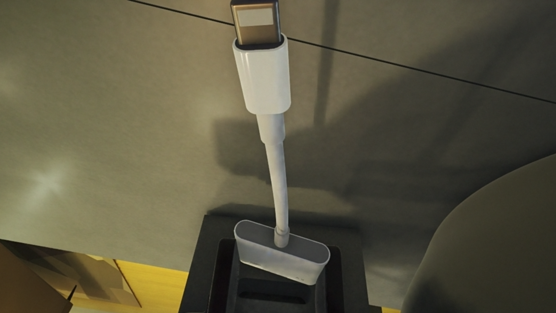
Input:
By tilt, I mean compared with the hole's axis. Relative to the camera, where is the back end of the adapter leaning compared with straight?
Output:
Toward the camera
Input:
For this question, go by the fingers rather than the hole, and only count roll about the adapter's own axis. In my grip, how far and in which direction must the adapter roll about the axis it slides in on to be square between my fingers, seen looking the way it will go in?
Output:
14° counterclockwise
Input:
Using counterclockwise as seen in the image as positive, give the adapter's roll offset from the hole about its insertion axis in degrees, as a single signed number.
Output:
-13
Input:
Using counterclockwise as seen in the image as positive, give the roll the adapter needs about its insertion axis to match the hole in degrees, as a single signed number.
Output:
13
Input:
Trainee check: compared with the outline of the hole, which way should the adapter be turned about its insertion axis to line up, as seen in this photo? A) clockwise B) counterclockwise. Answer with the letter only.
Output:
B
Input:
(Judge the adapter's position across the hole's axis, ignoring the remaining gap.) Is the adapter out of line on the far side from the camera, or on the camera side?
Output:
On the far side from the camera, 3.0 mm.
